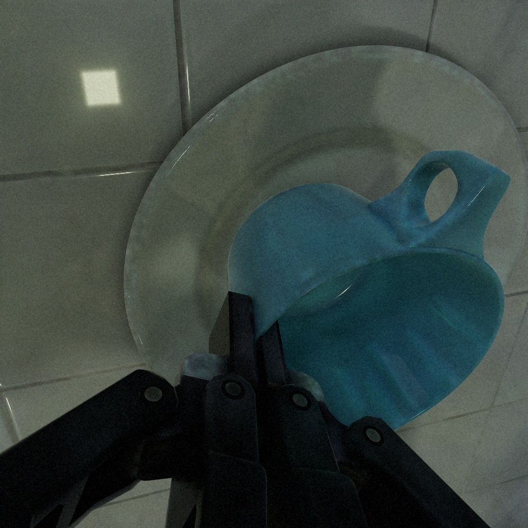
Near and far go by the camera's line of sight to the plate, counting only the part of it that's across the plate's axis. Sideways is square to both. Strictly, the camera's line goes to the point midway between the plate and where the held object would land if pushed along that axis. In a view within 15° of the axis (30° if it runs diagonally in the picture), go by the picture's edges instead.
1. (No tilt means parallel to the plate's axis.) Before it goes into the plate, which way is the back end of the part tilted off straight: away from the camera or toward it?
The back end is tilted 6.2° away from the camera.
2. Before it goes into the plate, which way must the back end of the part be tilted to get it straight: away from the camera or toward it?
The back end must be tilted 6.2° toward the camera.
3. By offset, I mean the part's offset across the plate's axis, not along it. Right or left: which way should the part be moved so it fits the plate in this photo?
right
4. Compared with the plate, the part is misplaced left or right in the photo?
Left
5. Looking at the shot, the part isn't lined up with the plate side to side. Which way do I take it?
Right
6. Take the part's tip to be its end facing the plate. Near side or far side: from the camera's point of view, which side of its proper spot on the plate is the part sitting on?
Near side
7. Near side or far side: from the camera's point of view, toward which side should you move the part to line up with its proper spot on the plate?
Far side
